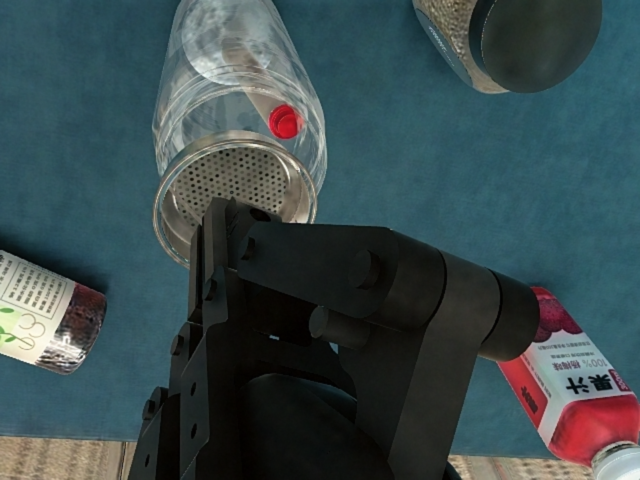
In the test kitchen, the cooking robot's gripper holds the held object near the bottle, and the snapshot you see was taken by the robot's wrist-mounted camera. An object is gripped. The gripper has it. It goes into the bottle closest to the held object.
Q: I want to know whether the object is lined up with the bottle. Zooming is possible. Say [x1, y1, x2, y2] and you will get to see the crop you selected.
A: [70, 0, 360, 290]
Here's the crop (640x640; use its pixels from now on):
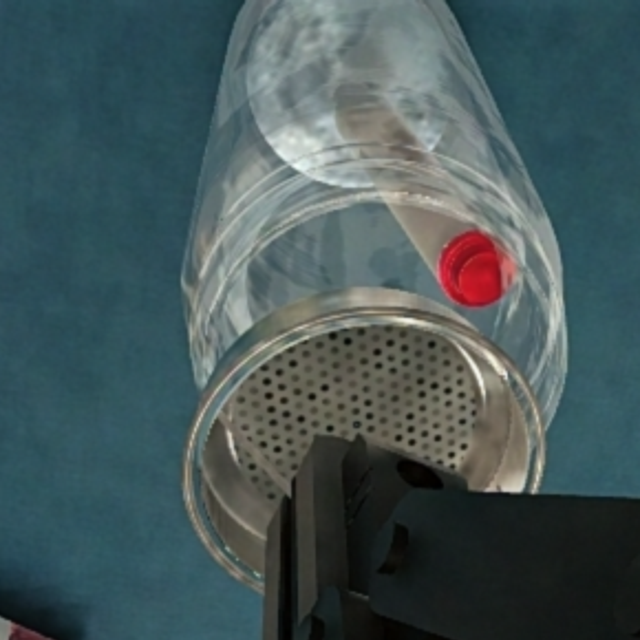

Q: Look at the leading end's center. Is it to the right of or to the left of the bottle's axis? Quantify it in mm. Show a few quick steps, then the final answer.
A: Leading end at [356, 423], bottle at [385, 368]
Gap along the axis ≈ 15.8 mm
Pushed straight in, it lands at [353, 375]
Its miss has a component of 32.8 px to the left
Scale that way ≈ 6.34 px/mm
Offset = 32.8 / 6.34 = 5.2 mm
Answer: 5.2 mm left

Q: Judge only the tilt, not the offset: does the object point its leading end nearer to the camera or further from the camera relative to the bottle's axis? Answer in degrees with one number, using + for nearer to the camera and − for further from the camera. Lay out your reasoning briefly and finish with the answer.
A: If it were straight, the object would be seen about 29° from end-on
It's seen about 33° from end-on
Its rear end leans 33 - 29 = 4° further from the camera, so its leading end points nearer to the camera
Answer: 4

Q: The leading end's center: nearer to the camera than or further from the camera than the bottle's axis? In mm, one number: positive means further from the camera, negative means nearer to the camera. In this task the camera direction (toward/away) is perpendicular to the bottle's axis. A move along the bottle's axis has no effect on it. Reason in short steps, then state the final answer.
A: Leading end at [356, 423], bottle at [385, 368]
Gap along the axis ≈ 15.8 mm
Pushed straight in, it lands at [353, 375]
Its miss has a component of 4.5 px further from the camera
Scale that way ≈ 5.69 px/mm
Offset = 4.5 / 5.69 = 0.8 mm
Answer: 0.8

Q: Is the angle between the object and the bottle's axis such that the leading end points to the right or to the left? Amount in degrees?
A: 6° left

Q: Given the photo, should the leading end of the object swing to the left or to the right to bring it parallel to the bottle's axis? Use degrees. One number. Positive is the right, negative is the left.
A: 6
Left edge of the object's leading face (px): [205, 444]
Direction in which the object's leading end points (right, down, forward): [-0.27, -0.59, 0.76]
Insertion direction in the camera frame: [-0.16, -0.55, 0.82]
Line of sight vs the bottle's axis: 26°
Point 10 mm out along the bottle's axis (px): [388, 397]
